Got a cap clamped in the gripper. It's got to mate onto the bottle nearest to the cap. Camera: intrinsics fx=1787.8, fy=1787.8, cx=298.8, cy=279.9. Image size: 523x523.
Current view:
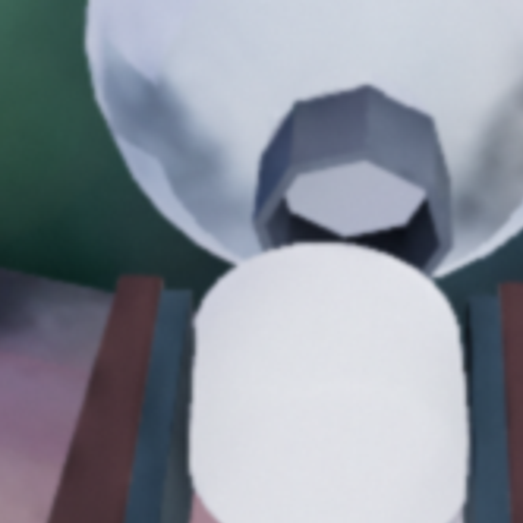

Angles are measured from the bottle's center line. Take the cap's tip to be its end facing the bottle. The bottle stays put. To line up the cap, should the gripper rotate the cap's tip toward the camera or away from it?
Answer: Rotate the tip 5.4° away from the camera.

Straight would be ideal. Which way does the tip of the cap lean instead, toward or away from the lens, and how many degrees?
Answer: Toward the lens, 5.4°

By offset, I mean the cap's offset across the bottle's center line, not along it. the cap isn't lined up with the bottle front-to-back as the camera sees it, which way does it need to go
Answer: back, away from the camera

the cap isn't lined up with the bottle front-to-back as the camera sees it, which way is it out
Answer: forward, toward the camera

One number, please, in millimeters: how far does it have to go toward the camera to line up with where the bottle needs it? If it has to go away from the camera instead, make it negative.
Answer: -2.9 mm

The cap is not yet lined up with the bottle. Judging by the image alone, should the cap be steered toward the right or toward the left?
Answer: Toward the right
